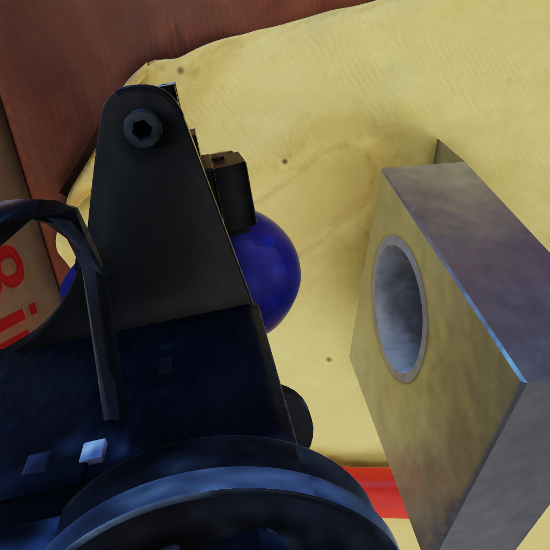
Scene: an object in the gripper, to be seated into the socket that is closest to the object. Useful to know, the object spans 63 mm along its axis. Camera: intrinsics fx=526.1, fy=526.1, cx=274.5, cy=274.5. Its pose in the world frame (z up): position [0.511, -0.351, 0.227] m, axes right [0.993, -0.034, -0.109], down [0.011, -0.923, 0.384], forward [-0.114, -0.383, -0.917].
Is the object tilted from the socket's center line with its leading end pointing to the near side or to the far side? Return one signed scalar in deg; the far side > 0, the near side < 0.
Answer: -1

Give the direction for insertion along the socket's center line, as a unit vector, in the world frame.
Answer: [0.96, 0.00, -0.28]

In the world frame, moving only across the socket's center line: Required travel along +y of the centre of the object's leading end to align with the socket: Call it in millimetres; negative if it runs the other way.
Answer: -19.6

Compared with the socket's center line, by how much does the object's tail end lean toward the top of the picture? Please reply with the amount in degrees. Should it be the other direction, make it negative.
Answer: -1

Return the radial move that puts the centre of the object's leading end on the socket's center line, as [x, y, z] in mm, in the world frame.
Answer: [-2.0, -19.6, -6.7]

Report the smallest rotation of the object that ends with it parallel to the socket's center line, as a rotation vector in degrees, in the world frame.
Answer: [0, 1, -1]

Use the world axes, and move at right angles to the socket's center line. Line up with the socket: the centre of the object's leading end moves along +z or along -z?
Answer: -z

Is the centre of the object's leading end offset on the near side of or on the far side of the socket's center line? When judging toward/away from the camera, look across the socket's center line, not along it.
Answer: Near side

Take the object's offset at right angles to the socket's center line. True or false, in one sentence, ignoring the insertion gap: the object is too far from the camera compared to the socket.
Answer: False, it is not too far from the camera.

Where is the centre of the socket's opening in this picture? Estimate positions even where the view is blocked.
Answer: [395, 309]

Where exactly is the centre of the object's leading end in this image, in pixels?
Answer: [299, 268]

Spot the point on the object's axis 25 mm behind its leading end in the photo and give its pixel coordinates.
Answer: [207, 278]

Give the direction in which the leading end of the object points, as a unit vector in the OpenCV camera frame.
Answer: [0.99, -0.11, 0.13]

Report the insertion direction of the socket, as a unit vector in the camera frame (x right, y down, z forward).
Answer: [0.98, -0.10, 0.15]

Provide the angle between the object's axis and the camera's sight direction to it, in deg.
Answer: 80

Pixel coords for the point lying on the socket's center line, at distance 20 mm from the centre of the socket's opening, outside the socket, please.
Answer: [333, 316]

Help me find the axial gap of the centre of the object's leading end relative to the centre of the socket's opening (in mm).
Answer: 31.6

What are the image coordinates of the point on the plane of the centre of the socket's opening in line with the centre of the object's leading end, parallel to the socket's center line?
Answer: [409, 257]

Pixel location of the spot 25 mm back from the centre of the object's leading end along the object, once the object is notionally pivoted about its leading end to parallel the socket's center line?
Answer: [207, 277]

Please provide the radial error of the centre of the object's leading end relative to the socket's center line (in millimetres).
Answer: 20.8
